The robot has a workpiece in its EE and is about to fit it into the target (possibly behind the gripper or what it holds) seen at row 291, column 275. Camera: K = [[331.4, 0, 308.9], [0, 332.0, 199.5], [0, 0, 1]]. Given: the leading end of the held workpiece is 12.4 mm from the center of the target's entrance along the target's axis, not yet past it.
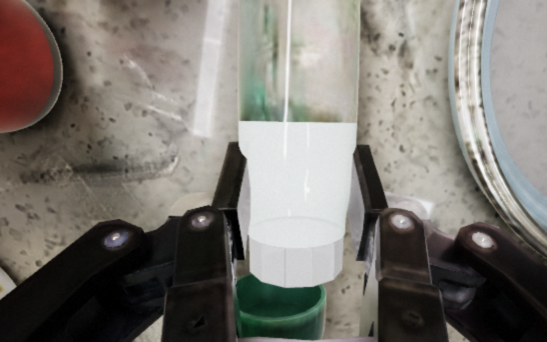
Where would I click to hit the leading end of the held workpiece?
(296, 265)
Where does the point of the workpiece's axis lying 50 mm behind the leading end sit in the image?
(296, 136)
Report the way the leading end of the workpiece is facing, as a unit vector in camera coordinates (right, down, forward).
[-0.01, 0.97, 0.24]
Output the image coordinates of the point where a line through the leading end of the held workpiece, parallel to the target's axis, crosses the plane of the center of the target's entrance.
(295, 294)
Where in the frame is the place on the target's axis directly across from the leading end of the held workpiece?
(275, 263)
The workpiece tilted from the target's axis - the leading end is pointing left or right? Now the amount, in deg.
0°
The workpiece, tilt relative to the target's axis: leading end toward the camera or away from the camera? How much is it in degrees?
away, 1°
